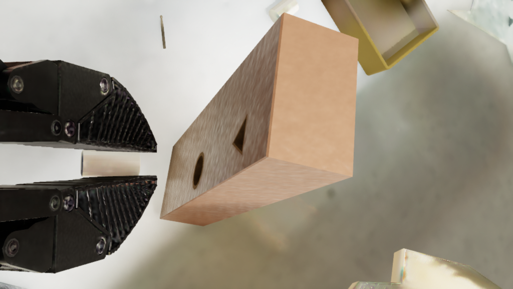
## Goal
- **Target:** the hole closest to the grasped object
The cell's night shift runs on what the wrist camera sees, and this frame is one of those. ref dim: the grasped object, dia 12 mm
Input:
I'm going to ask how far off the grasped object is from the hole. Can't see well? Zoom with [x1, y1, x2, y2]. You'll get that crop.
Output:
[50, 70, 260, 280]
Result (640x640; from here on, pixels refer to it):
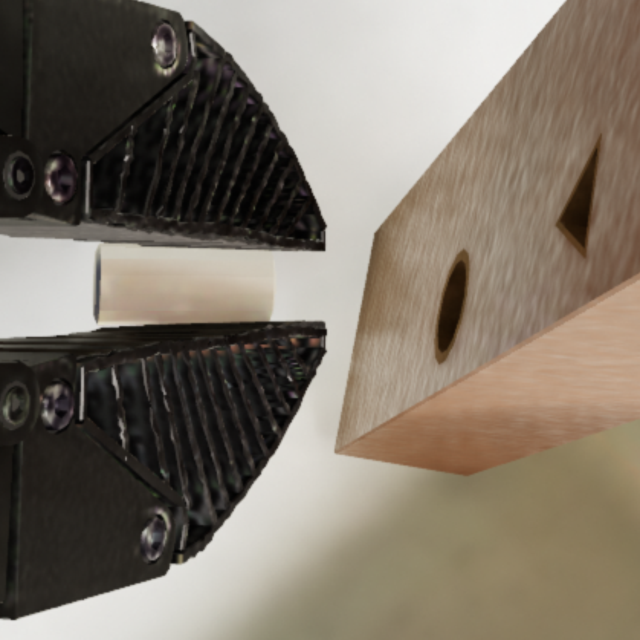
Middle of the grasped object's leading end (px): (270, 285)
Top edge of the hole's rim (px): (461, 259)
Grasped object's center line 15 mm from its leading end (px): (168, 284)
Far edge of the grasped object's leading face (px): (264, 284)
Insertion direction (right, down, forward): [0.92, 0.22, 0.33]
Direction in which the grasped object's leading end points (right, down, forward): [0.91, 0.03, 0.42]
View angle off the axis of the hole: 78°
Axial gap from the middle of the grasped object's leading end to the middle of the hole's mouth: 26.3 mm
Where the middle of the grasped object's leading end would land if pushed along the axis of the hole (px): (435, 319)
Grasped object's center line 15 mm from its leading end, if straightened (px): (170, 264)
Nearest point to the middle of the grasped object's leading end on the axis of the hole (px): (280, 270)
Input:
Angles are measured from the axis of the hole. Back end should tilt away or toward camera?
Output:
away
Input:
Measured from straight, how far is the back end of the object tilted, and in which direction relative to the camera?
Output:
5°, toward the camera
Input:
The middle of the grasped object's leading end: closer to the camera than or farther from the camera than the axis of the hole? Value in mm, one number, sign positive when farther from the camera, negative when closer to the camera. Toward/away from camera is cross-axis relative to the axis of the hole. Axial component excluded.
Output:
9.5
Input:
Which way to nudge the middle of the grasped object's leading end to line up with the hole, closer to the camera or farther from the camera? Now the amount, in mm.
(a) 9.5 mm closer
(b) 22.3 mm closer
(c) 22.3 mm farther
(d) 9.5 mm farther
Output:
a
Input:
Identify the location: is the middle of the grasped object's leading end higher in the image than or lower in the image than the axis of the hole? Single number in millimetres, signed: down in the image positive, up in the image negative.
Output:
2.5
